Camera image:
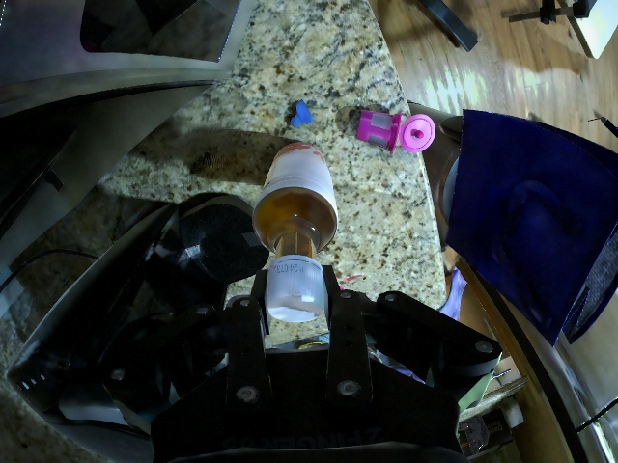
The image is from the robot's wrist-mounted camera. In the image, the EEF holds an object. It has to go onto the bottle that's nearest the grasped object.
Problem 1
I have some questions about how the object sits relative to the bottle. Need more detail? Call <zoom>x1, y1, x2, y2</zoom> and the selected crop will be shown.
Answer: <zoom>240, 220, 360, 340</zoom>
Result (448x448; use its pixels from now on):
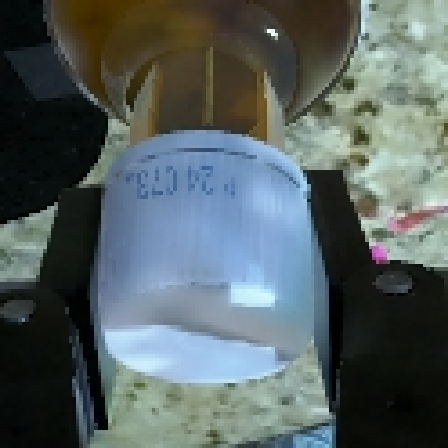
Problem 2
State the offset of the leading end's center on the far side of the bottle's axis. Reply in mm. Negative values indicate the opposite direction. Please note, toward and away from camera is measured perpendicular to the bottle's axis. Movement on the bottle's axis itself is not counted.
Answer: -4.7
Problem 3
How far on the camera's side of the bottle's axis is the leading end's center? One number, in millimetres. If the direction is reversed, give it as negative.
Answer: 4.7
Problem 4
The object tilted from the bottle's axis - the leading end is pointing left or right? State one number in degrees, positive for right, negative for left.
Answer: -1
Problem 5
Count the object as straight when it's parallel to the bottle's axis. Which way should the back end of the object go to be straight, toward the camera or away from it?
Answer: Toward the camera, by 15°.
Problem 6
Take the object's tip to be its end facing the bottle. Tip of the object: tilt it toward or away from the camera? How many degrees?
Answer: Away, 15°
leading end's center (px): (206, 194)
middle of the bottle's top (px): (205, 188)
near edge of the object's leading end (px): (209, 129)
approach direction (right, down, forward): [-0.01, -0.51, 0.86]
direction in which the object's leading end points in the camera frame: [-0.01, -0.72, 0.69]
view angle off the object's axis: 55°
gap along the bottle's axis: 7.2 mm
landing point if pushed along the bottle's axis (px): (207, 164)
